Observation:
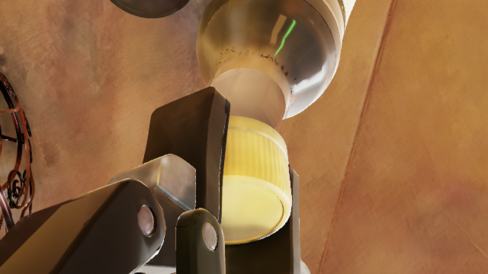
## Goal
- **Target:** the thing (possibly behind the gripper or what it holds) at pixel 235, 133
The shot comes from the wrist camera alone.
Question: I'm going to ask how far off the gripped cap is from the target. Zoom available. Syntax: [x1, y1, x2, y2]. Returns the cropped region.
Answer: [120, 50, 320, 250]
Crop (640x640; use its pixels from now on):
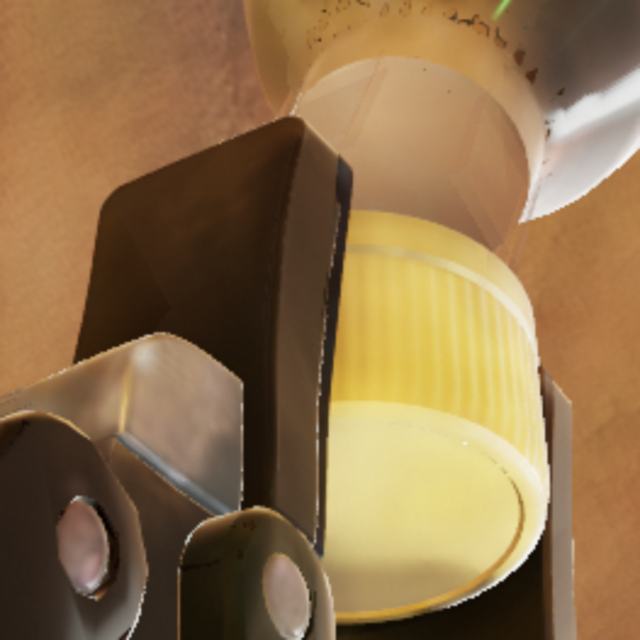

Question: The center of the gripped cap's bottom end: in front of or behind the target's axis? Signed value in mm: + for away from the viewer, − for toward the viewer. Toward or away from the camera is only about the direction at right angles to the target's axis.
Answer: 2

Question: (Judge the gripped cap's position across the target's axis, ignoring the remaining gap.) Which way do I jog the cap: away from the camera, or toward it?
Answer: toward

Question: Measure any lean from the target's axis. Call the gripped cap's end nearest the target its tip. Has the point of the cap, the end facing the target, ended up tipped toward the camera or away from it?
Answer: Toward the camera

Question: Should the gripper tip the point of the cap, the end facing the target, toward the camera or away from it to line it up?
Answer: Away from it

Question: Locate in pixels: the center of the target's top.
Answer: [369, 268]

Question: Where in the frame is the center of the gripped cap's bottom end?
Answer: [346, 340]

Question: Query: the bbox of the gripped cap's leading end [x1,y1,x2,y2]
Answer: [157, 209, 532, 452]

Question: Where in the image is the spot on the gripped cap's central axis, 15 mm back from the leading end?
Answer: [348, 477]

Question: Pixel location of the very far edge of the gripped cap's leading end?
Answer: [298, 451]

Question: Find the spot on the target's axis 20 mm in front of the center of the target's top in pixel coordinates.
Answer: [320, 401]

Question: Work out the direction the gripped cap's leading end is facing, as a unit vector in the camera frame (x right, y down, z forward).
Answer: [-0.03, -0.73, 0.68]

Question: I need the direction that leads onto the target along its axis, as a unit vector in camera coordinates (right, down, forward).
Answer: [0.19, -0.55, 0.81]

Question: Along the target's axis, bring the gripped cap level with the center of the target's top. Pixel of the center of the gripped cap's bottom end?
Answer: [365, 288]

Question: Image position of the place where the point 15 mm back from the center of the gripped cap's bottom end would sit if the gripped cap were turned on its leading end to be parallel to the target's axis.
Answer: [307, 447]
